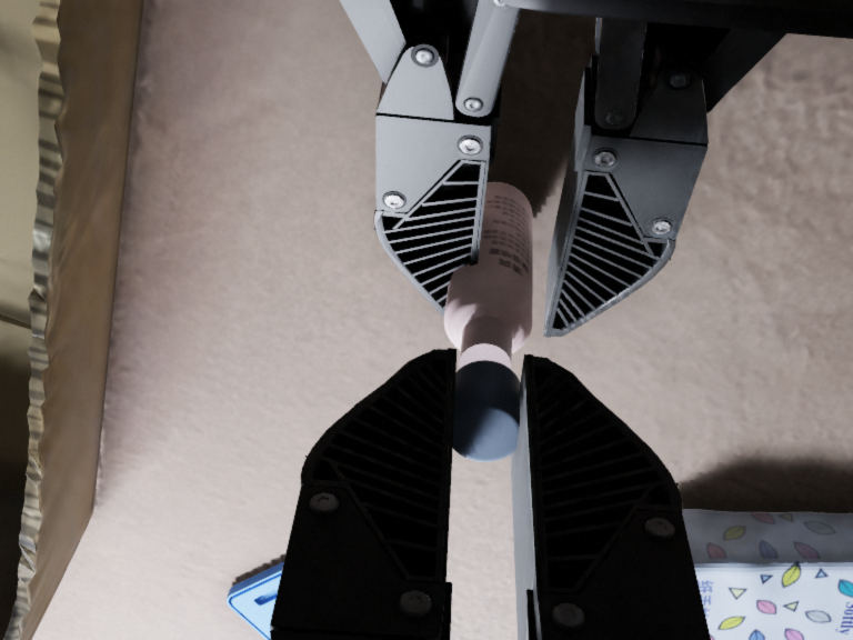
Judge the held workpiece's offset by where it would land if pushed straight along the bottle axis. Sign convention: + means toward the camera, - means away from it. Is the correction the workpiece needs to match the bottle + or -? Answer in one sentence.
The correction is -.
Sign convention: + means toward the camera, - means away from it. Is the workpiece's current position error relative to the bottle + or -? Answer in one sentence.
The error is +.
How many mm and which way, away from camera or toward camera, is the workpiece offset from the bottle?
3.8 mm toward the camera.
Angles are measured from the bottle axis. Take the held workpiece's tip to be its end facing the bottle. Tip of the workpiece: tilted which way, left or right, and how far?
2° to the left
